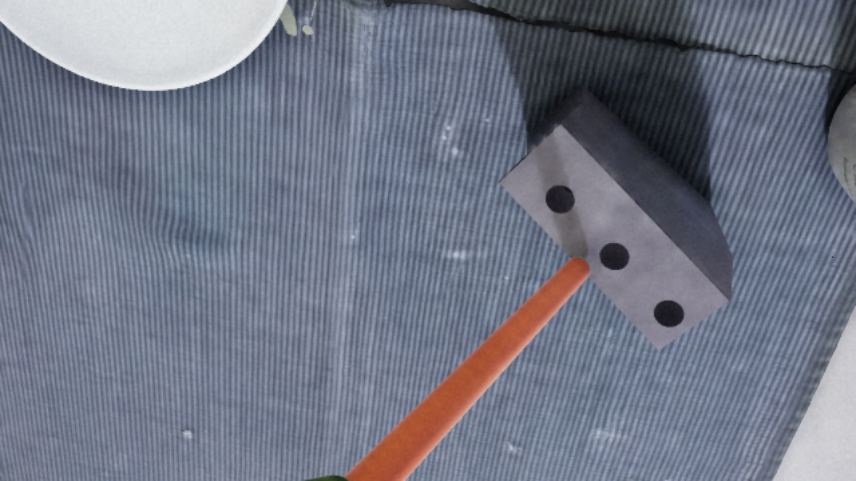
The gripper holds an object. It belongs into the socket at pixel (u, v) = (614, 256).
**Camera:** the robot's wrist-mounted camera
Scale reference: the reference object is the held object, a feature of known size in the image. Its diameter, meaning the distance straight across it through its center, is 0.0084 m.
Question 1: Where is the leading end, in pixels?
(578, 268)
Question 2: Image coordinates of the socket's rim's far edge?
(608, 268)
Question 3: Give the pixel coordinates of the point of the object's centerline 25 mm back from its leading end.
(557, 290)
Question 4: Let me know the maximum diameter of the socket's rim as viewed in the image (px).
30
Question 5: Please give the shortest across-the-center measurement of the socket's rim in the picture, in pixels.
27
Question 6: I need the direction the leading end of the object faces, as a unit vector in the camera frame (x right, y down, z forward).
[0.43, -0.25, 0.87]
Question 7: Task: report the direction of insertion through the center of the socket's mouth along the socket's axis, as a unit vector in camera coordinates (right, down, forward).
[0.35, -0.33, 0.88]
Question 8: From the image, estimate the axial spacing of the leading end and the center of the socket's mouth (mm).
3.2
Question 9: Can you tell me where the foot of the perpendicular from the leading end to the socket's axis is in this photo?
(612, 259)
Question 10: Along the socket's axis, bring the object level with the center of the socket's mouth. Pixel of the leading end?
(580, 264)
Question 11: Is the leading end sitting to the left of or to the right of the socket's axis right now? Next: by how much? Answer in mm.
8.8 mm left
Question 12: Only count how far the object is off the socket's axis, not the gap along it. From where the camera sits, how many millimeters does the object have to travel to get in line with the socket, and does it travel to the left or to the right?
8.8 mm, to the right
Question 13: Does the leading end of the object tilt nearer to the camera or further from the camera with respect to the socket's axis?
Further
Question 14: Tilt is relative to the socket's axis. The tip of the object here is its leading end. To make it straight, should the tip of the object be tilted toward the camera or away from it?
The tip should be tilted 2.4° toward the camera.
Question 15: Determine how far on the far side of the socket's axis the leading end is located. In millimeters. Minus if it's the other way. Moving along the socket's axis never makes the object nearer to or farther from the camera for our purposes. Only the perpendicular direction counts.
7.8
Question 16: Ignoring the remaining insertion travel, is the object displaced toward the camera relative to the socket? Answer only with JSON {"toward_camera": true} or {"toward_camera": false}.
{"toward_camera": false}
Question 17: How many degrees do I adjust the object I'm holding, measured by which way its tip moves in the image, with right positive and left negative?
-6.0°
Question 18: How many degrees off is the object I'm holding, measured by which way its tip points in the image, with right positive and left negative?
6.0°
